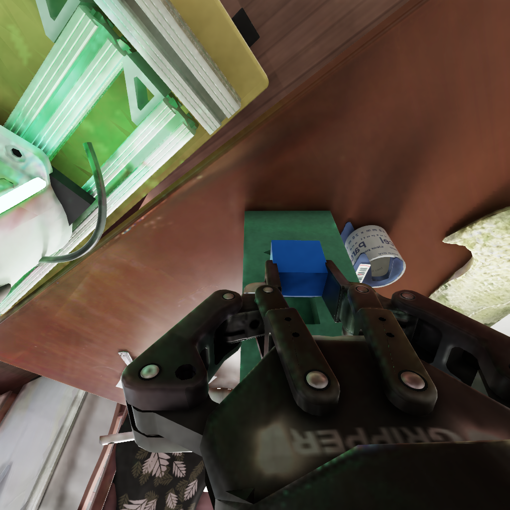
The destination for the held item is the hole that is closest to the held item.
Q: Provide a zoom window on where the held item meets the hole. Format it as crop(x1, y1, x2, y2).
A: crop(200, 210, 340, 350)
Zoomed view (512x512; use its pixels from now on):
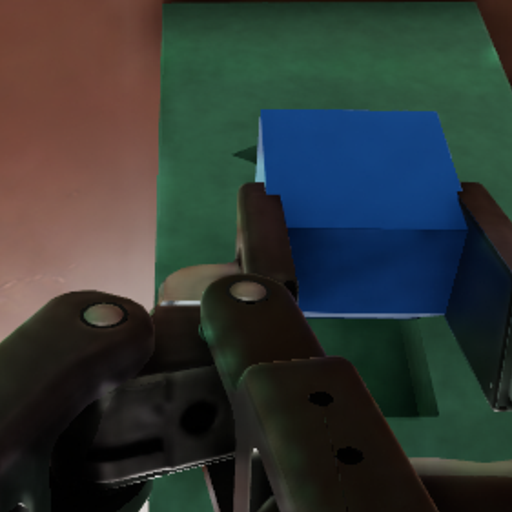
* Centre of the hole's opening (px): (331, 340)
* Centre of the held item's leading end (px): (344, 266)
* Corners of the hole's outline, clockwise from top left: (237, 273), (406, 272), (439, 416), (245, 418)
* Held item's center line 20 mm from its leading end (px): (356, 181)
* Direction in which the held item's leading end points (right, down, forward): [-0.01, 0.78, 0.62]
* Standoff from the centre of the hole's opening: 26.3 mm
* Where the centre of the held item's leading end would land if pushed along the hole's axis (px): (331, 355)
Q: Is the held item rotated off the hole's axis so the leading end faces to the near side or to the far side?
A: Near side
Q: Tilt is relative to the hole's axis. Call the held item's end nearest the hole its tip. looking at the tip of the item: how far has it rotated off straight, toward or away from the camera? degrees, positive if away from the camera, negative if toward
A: -3°
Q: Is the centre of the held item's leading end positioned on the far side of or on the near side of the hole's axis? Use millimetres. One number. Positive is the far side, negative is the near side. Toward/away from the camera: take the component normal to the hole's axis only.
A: -3.8
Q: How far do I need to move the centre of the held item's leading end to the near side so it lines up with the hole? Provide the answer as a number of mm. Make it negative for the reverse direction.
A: -3.8
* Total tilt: 3°
